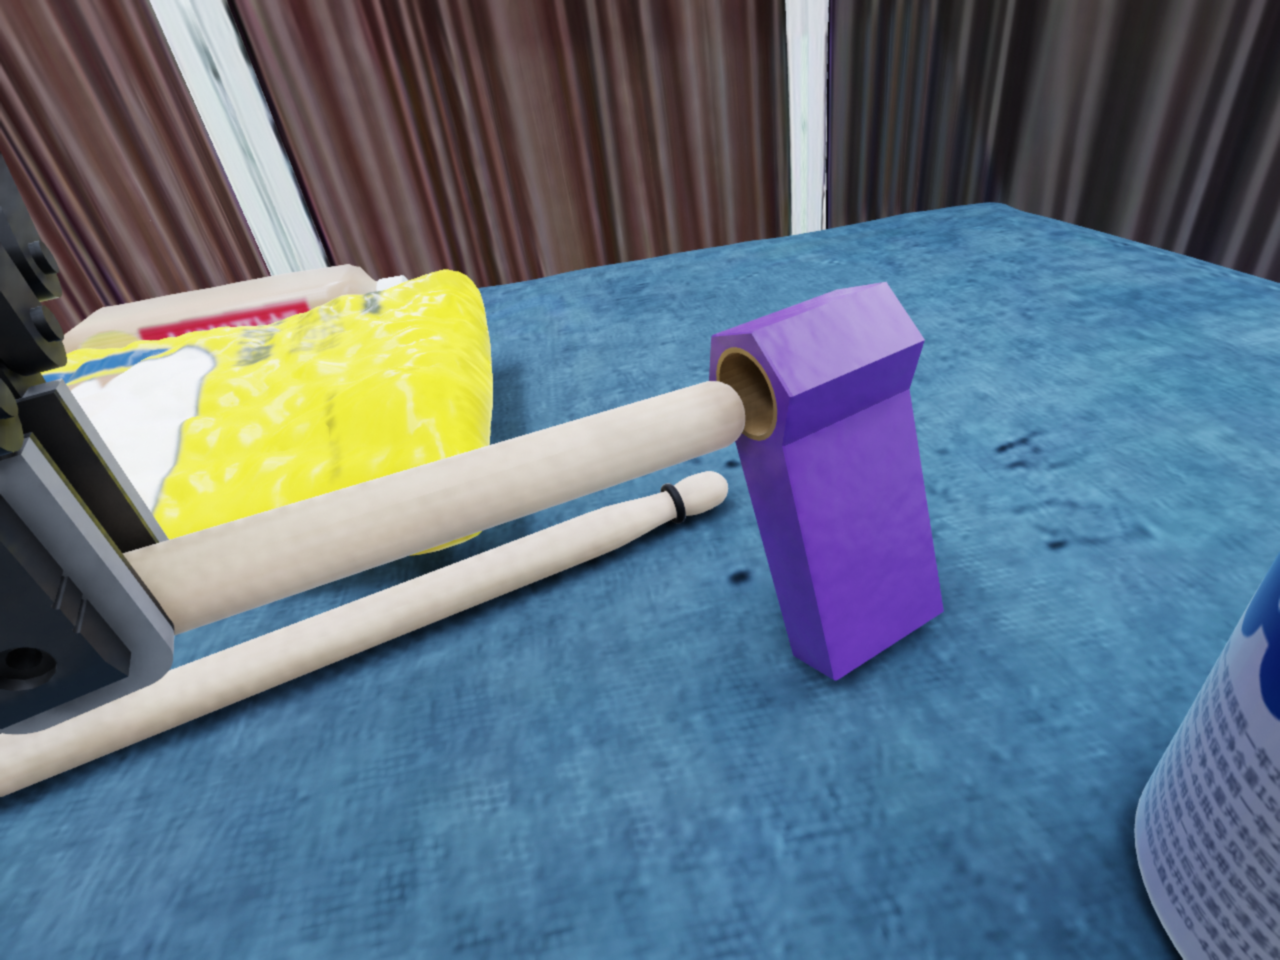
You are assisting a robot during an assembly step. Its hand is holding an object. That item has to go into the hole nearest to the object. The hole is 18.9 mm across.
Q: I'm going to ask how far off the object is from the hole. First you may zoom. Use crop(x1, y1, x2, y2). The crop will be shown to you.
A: crop(530, 260, 870, 600)
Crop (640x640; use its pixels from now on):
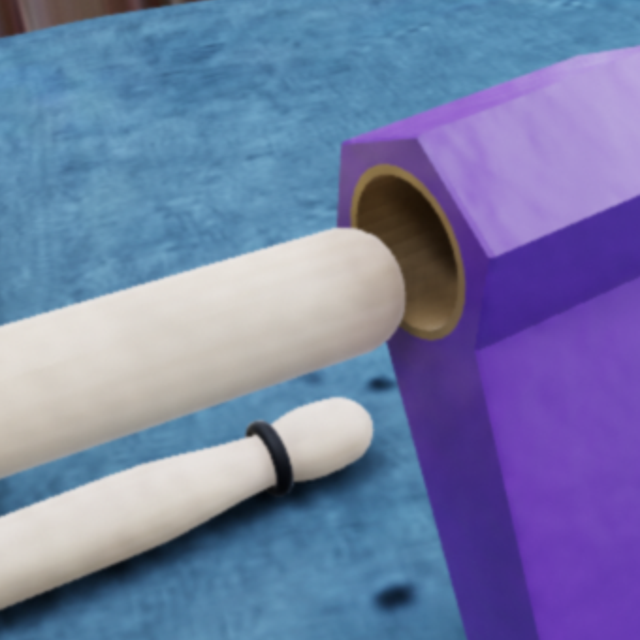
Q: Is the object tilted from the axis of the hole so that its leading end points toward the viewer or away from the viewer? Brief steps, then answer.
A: If it were straight, the object would be seen about 59° from end-on
It's seen about 57° from end-on
Its back end leans 59 - 57 = 2° toward the viewer, so its leading end points away from the viewer
So: away
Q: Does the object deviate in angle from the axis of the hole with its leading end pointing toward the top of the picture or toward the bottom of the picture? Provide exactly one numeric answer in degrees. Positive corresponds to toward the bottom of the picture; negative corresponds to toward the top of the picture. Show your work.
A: Leading end at (384, 280)
30 mm back along its center line: (160, 350)
If it were straight, that would be at (163, 372)
The difference has a component of 21.6 px toward the top of the picture
At about 9.17 px/mm, that's 21.6 / 9.17 = 2.4 mm
Its back end leans asin(2.4 / 30) = 5° that way, so its leading end points toward the bottom of the picture
So: 5
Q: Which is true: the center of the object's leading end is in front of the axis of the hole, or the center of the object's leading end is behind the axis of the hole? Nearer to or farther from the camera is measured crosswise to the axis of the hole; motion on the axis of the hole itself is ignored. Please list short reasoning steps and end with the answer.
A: Leading end at (384, 280), hole at (405, 253)
Gap along the axis ≈ 1.7 mm
Pushed straight in, it lands at (395, 275)
Its miss has a component of 16.7 px away from the viewer
Scale that way ≈ 4.53 px/mm
Offset = 16.7 / 4.53 = 3.7 mm
So: behind
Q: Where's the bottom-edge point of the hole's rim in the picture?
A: (435, 329)
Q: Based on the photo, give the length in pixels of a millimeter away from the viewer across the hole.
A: 4.6
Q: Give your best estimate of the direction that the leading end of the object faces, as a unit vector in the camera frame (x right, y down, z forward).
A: [0.87, -0.30, 0.40]
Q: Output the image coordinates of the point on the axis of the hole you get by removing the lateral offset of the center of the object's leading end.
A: (393, 258)
